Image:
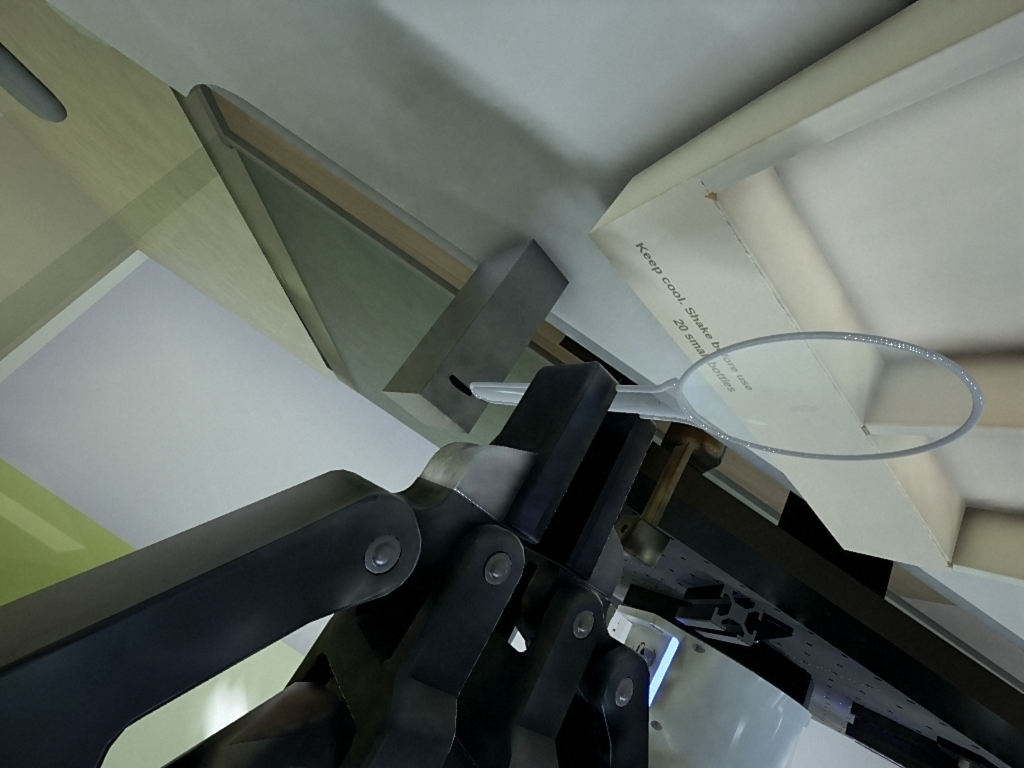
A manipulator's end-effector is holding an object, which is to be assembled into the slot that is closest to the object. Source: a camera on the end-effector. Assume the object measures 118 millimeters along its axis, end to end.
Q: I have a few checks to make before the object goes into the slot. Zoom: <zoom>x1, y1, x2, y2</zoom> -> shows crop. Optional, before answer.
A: <zoom>410, 310, 560, 460</zoom>
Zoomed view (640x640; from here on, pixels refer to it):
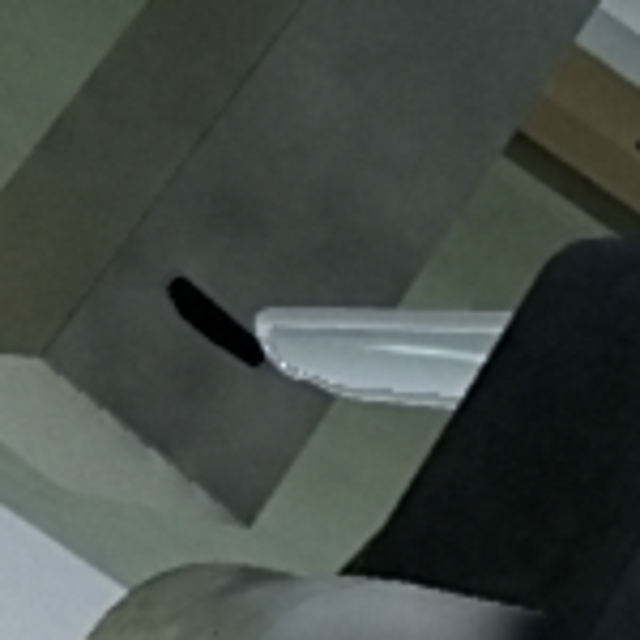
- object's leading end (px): (280, 355)
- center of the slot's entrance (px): (215, 324)
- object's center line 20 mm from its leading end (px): (420, 362)
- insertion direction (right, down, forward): [-0.55, -0.01, 0.83]
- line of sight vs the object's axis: 29°
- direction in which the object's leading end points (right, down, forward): [-0.56, 0.00, 0.83]
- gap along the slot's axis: 17 mm
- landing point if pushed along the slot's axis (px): (183, 350)
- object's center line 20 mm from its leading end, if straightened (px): (418, 362)

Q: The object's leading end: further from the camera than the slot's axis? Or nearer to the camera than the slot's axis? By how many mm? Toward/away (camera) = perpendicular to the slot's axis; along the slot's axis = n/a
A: nearer, 3 mm

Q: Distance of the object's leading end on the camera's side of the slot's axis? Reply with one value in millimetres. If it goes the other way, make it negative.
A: 3

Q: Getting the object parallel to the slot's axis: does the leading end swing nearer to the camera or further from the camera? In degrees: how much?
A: further, 1°

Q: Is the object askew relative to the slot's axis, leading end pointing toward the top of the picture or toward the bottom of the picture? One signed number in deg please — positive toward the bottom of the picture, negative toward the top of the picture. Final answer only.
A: 0
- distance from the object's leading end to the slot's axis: 4 mm
